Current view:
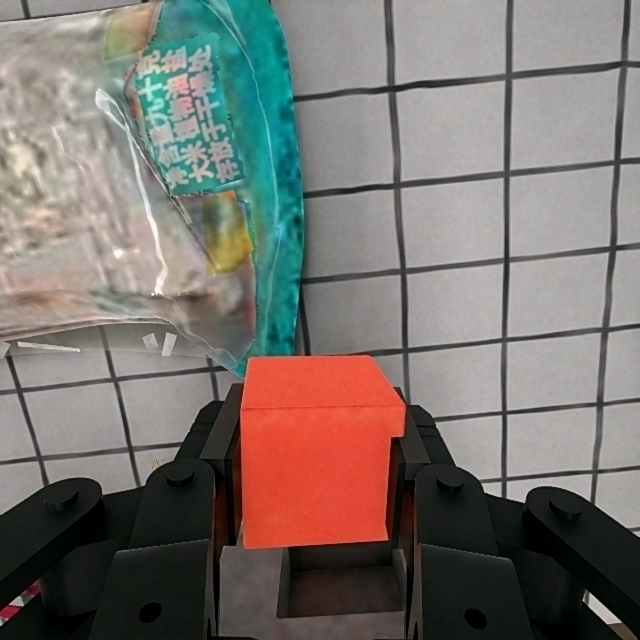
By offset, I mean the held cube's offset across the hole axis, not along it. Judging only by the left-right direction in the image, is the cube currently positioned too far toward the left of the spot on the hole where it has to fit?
Yes
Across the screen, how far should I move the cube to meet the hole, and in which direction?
6.4 mm to the right
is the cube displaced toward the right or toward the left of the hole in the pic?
toward the left
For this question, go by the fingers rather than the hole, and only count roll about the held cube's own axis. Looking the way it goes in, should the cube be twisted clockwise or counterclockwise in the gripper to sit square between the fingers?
It should be twisted clockwise in the gripper.
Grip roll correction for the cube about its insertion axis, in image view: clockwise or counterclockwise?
clockwise
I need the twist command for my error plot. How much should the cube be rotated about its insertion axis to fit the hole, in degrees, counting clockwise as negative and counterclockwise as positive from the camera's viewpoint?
-6°
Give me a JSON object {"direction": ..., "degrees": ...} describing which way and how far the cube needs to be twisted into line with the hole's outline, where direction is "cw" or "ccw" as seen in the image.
{"direction": "cw", "degrees": 6}
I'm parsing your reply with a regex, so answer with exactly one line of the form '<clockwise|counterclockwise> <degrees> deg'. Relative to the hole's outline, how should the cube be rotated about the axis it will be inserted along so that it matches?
clockwise 6 deg
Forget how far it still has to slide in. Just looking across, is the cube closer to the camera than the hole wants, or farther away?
closer
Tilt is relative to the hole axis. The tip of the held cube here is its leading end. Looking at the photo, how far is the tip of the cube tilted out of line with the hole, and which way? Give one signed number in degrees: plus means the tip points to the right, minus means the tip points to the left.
-5°
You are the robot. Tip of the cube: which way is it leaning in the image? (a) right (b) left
b
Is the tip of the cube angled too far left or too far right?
Too far left
